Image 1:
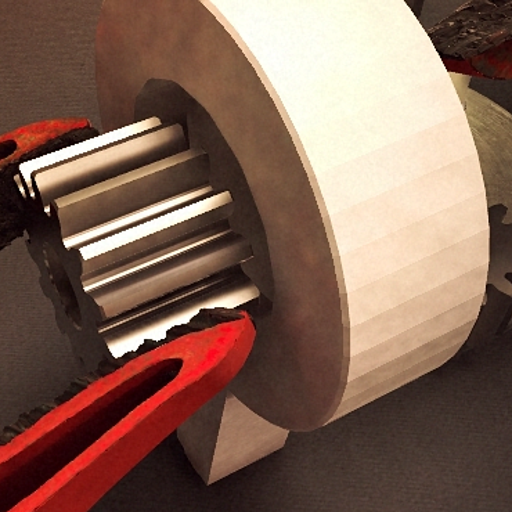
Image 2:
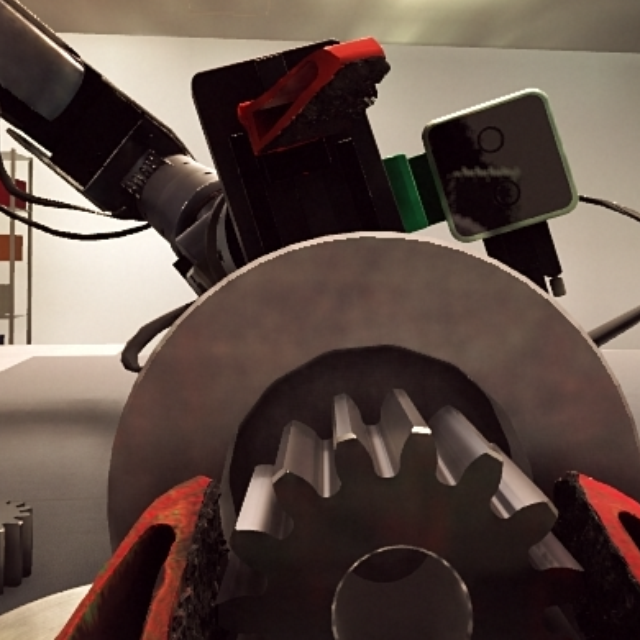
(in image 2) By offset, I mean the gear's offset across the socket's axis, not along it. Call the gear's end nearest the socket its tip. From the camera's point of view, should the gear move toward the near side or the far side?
Toward the near side.
